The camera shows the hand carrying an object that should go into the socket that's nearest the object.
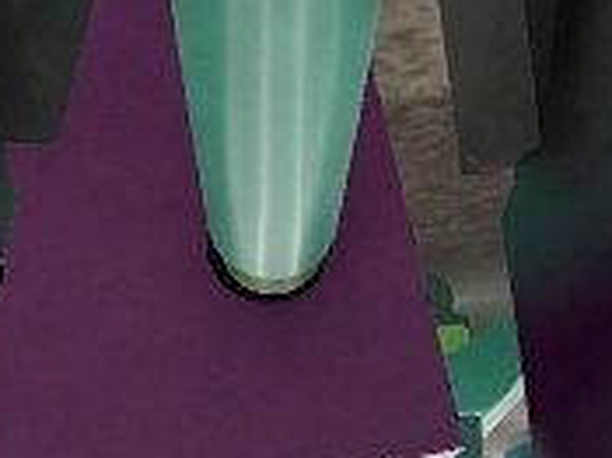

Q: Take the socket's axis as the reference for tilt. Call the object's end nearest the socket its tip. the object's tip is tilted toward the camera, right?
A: no

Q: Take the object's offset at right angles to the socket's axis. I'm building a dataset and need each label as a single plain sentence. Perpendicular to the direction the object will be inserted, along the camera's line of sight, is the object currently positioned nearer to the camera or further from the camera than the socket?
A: It is positioned nearer to the camera.

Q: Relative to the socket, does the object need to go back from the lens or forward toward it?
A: Back from the lens, 2 mm.

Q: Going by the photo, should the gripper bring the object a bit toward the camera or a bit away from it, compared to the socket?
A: A bit away from the camera, 2 mm.
